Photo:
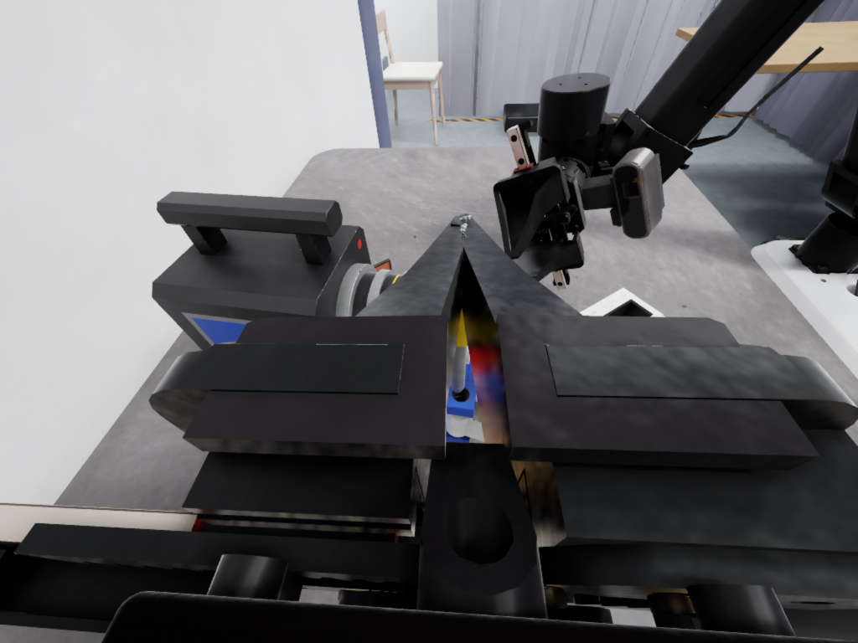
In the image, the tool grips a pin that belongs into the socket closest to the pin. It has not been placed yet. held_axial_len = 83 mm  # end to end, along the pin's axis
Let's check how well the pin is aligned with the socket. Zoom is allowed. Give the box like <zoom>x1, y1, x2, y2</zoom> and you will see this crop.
<zoom>420, 330, 520, 430</zoom>
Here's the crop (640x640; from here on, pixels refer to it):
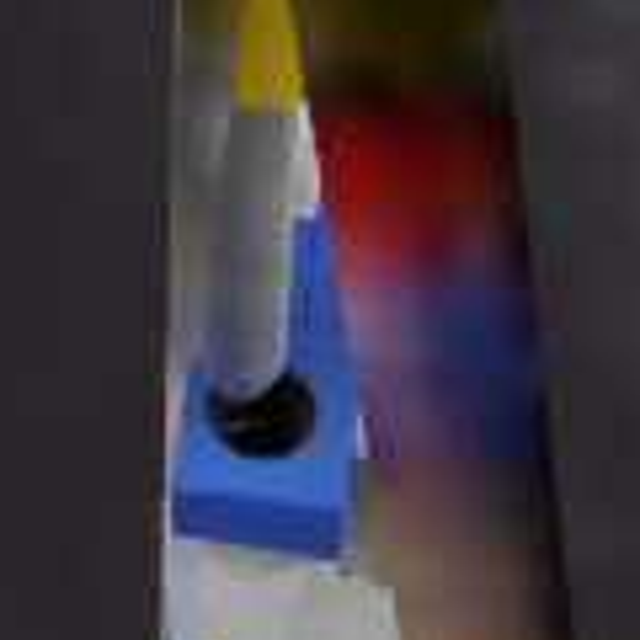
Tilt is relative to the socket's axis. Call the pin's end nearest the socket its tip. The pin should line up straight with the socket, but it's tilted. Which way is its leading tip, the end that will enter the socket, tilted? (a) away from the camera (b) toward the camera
a
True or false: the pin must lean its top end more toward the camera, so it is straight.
False
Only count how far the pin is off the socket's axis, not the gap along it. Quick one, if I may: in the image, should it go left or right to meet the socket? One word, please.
right
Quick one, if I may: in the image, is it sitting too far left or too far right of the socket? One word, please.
left
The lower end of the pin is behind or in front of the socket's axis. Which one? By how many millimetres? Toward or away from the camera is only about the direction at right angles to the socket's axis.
in front, 0.3 mm
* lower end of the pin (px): (240, 381)
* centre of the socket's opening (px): (261, 410)
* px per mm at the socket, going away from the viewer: 10.7
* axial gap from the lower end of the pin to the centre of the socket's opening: 5.3 mm
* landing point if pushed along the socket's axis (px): (239, 412)
